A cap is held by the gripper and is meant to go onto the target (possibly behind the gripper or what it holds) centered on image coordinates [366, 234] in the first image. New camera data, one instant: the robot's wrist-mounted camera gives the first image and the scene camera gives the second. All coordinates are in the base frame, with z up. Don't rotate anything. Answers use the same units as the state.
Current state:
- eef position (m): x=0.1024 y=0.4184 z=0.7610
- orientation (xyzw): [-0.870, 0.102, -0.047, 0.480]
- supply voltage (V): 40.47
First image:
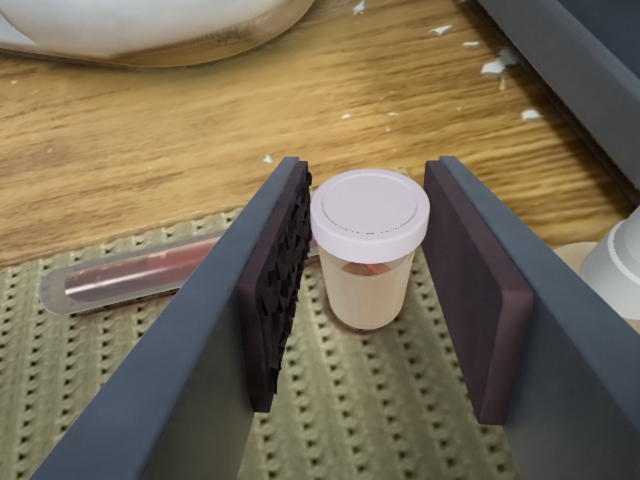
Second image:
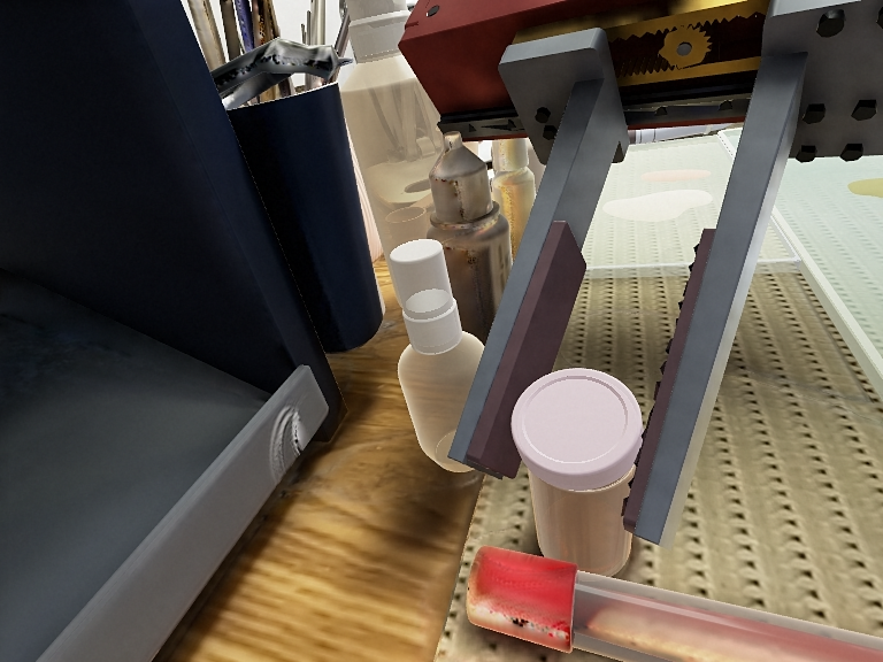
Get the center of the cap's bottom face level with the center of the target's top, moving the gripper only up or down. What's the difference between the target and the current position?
x=0.0000 y=0.0000 z=-0.0044
